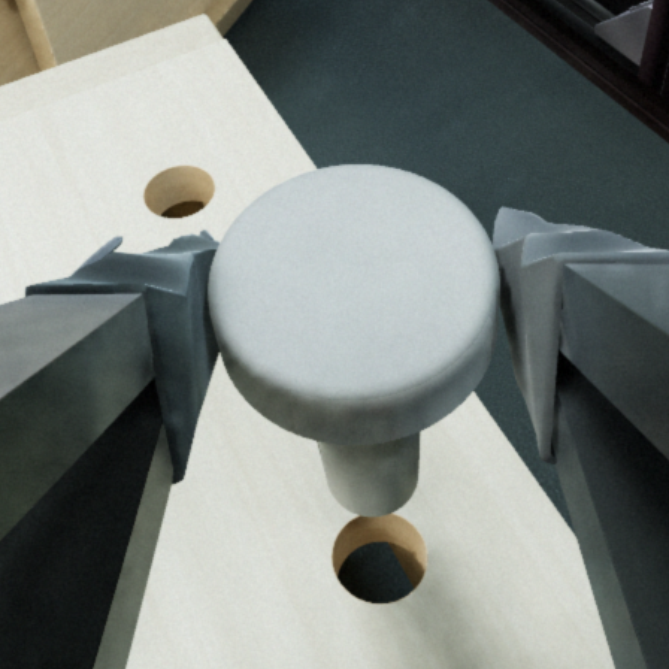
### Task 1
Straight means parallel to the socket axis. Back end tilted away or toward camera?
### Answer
toward
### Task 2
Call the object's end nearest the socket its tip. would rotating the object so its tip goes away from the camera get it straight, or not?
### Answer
no
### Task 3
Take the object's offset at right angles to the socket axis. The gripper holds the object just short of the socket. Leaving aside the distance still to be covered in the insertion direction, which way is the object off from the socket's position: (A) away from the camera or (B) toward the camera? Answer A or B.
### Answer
A
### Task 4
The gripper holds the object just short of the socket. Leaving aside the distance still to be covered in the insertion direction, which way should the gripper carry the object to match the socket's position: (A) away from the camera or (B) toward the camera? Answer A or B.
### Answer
B
